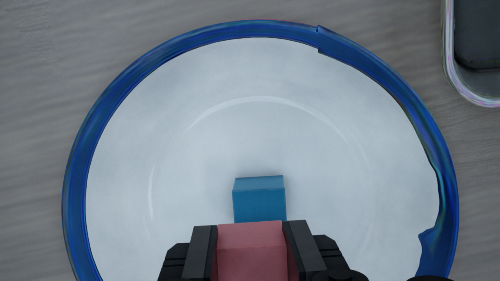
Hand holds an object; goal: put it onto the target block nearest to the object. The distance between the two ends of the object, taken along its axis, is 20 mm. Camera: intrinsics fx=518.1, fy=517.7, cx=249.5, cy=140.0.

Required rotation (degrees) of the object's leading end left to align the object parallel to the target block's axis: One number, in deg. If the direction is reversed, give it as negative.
-3

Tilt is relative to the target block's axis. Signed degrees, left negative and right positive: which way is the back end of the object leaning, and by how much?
+3°

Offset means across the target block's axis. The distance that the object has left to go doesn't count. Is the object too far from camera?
Yes

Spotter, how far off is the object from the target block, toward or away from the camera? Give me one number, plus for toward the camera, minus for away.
-1.0 mm

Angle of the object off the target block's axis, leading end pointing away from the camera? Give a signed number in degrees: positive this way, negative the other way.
0

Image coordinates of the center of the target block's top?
(259, 215)

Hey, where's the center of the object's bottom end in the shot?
(251, 251)

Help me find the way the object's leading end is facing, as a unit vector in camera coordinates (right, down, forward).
[-0.02, -0.19, 0.98]

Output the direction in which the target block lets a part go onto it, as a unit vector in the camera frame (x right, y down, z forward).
[0.03, -0.18, 0.98]

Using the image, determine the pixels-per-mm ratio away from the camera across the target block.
2.5

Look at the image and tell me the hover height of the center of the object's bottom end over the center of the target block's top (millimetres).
33.4 mm

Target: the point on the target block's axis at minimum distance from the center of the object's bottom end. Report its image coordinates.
(258, 248)

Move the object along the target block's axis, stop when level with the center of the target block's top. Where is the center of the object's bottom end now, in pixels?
(254, 217)

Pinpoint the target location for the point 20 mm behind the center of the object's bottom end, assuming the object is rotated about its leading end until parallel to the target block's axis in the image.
(249, 279)
